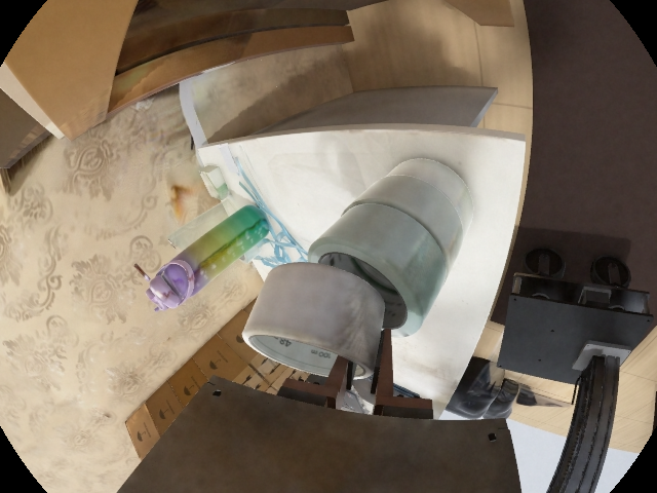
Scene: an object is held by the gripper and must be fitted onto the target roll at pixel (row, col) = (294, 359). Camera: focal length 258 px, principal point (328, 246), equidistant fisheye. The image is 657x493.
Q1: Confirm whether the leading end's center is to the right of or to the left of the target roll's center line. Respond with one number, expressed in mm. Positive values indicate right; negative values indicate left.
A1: -18.1

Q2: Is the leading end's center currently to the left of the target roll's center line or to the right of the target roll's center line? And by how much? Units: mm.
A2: 18.1 mm left

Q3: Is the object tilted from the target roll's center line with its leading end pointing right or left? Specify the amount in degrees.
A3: 22.8 degrees left

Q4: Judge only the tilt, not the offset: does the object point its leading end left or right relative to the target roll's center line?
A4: left

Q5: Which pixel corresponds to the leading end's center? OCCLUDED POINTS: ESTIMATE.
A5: (324, 298)

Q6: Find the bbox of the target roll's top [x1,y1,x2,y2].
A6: [306, 238, 422, 338]

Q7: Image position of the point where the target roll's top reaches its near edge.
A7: (388, 264)

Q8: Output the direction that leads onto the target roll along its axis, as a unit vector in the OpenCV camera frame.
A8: [0.61, -0.60, 0.52]

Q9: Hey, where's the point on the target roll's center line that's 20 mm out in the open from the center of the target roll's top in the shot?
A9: (343, 313)

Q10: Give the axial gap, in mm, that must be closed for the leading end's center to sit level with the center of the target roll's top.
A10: 19.8 mm

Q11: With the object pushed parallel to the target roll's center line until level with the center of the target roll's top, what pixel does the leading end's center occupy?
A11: (340, 280)
